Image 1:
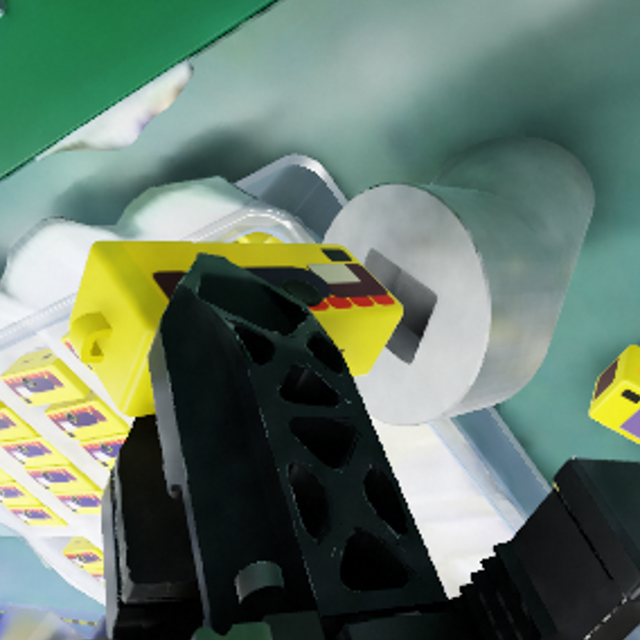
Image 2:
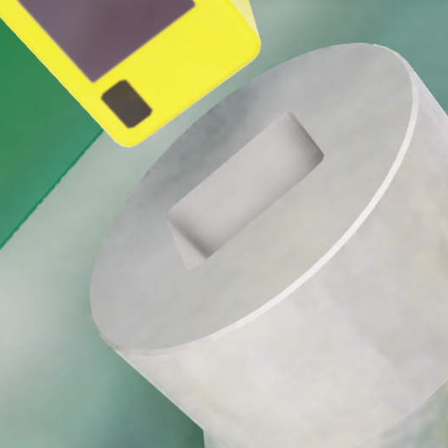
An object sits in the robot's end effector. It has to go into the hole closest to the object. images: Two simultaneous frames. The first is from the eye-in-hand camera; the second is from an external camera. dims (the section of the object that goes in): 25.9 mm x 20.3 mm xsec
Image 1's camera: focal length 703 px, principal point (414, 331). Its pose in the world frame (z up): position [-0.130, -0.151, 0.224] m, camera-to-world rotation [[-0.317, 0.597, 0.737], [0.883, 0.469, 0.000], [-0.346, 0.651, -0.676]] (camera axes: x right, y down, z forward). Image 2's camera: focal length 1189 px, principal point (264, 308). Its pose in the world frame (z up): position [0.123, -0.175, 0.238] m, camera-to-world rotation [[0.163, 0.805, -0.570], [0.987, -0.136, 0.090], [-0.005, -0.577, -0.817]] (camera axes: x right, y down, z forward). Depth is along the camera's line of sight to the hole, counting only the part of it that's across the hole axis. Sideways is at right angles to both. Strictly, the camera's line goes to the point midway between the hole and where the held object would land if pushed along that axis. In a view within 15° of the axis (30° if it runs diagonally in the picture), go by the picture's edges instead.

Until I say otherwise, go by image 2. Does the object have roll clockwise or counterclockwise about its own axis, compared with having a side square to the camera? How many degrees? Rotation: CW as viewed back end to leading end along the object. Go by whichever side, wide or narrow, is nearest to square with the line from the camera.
Clockwise, 12 deg
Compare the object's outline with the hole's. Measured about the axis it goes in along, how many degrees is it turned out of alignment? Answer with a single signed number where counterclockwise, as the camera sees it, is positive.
-9 degrees
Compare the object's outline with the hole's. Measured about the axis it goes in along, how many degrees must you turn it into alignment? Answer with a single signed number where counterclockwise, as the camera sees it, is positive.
+9 degrees
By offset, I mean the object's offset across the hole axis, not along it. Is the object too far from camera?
Yes
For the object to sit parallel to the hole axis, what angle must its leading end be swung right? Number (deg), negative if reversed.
1
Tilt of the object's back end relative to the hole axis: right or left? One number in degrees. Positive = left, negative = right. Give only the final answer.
-1
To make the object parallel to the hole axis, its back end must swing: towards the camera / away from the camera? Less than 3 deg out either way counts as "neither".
neither
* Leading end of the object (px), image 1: (357, 308)
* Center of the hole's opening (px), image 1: (389, 306)
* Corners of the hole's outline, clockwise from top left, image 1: (370, 246), (439, 295), (410, 368), (346, 315)
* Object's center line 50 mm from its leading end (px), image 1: (162, 324)
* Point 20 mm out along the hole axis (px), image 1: (331, 310)
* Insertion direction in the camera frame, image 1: [0.67, -0.08, 0.74]
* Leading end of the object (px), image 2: (191, 77)
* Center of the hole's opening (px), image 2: (240, 188)
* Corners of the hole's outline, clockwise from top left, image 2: (163, 214), (289, 108), (327, 158), (188, 274)
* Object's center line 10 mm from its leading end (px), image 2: (149, 27)
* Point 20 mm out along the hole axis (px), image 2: (158, 97)
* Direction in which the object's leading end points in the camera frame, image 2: [0.58, 0.63, 0.52]
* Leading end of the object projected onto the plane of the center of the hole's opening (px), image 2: (261, 156)
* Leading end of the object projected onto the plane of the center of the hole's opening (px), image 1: (408, 304)
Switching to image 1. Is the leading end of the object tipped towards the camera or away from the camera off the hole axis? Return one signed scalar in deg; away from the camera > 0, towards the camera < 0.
1
